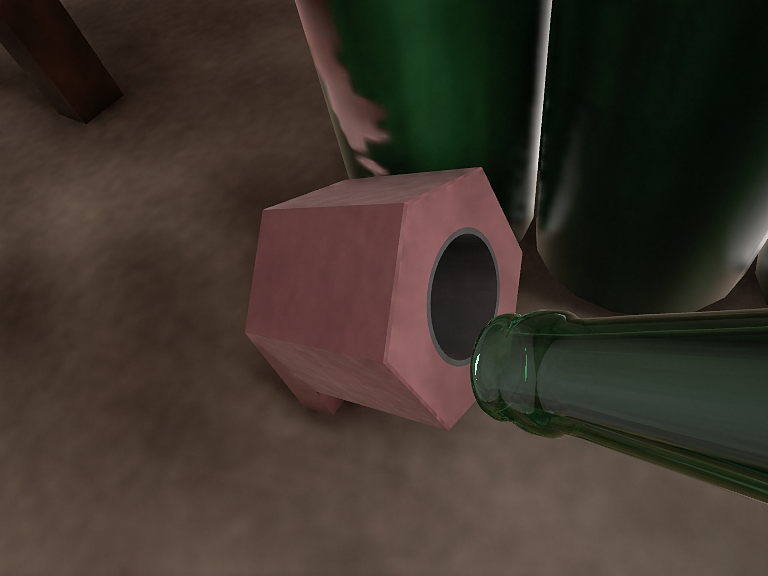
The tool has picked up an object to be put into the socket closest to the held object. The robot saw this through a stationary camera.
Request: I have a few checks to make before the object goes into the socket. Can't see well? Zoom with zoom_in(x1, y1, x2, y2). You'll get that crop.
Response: zoom_in(318, 100, 768, 550)
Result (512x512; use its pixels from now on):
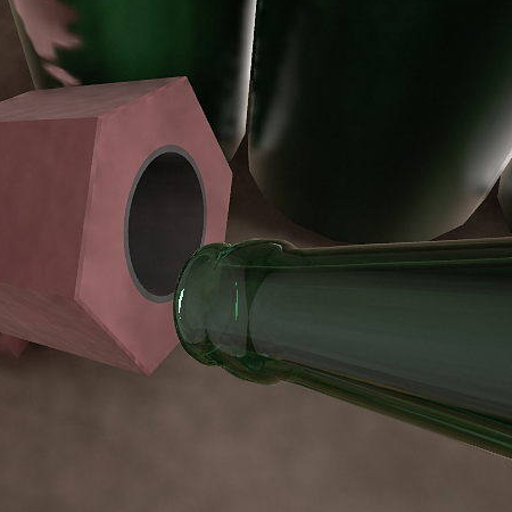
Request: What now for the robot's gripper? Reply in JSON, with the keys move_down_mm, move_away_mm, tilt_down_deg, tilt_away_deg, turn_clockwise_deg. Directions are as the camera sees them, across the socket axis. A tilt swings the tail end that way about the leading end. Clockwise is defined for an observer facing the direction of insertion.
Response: {"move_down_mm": -15.3, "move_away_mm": -14.0, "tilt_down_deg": 2, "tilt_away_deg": 8, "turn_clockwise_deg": 0}
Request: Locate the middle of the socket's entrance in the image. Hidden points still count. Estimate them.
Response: [169, 224]
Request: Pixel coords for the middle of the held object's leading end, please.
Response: [206, 301]
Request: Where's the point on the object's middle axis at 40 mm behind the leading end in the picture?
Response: [405, 331]
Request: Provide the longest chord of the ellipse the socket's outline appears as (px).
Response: 145 px
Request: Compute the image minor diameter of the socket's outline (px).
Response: 75 px
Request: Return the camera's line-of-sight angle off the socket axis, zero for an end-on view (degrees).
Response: 59 deg
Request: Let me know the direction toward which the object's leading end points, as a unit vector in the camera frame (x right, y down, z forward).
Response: [-0.67, -0.01, 0.74]
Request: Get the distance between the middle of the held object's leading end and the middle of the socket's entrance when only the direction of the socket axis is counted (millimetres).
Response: 4 mm
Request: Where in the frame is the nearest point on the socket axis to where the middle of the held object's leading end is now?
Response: [184, 225]
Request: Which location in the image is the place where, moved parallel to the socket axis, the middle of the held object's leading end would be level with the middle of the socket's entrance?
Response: [192, 299]
